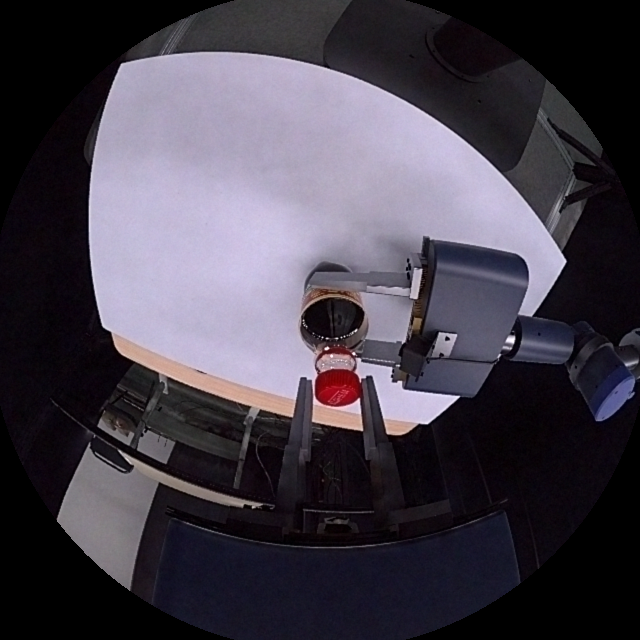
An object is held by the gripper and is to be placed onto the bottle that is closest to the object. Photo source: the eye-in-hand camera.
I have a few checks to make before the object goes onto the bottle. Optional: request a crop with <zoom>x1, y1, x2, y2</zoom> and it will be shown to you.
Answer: <zoom>290, 340, 390, 440</zoom>
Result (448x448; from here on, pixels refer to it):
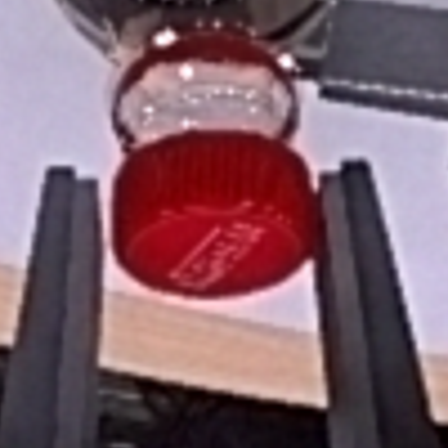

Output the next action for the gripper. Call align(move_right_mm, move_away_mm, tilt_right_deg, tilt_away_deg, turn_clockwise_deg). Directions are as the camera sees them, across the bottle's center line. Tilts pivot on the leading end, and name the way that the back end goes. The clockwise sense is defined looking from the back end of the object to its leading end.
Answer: align(-0.3, 1.9, 1, -6, 0)

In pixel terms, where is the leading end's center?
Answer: (212, 185)

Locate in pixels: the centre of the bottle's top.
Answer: (209, 176)

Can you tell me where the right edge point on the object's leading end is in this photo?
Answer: (312, 179)

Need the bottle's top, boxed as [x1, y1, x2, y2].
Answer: [126, 119, 290, 225]

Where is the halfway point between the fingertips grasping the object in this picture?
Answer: (207, 210)

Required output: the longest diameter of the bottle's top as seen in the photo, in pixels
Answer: 165 px

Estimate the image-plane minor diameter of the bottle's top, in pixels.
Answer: 105 px

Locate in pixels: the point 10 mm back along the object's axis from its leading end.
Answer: (213, 242)

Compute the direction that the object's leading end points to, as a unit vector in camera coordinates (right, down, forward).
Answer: [0.02, -0.65, 0.76]

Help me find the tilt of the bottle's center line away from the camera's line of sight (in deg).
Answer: 50°

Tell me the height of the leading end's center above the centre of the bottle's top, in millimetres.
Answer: 3.5 mm
